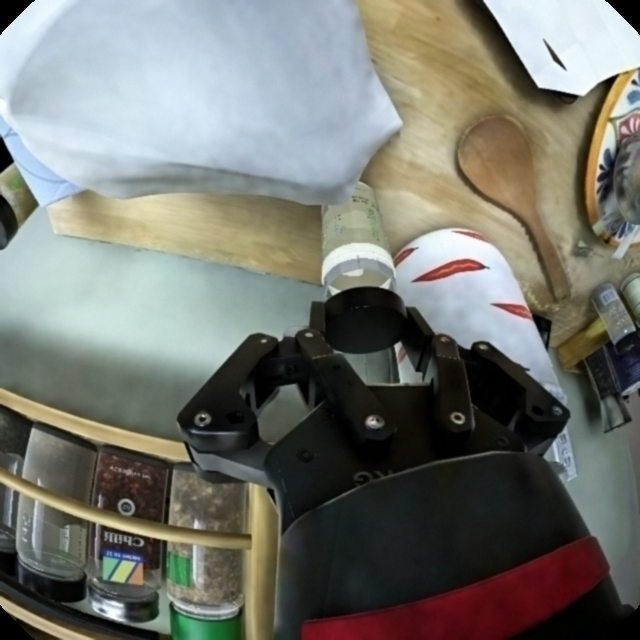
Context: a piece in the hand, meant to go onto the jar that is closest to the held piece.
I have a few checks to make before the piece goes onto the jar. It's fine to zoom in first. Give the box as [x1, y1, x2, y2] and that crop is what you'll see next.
[290, 220, 440, 370]
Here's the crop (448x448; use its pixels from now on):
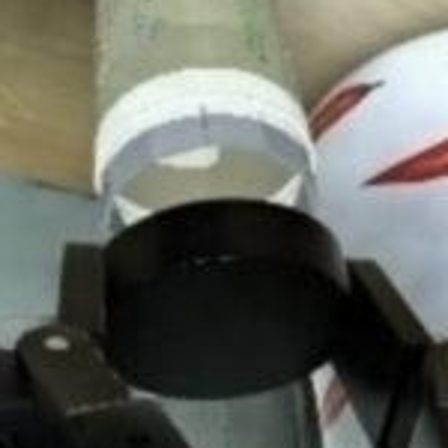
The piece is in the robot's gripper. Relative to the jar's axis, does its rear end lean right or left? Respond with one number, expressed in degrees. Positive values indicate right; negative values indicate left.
+0.5
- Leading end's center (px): (216, 282)
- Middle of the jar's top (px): (211, 218)
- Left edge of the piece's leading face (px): (88, 297)
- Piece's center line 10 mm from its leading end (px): (221, 325)
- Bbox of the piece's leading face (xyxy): [87, 197, 344, 349]
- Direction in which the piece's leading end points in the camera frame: [-0.01, -0.82, 0.57]
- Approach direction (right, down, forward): [0.00, -0.82, 0.57]
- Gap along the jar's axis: 1.45 cm
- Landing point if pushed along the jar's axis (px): (210, 224)
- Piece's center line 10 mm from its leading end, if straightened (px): (221, 325)
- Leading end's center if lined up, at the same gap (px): (217, 276)
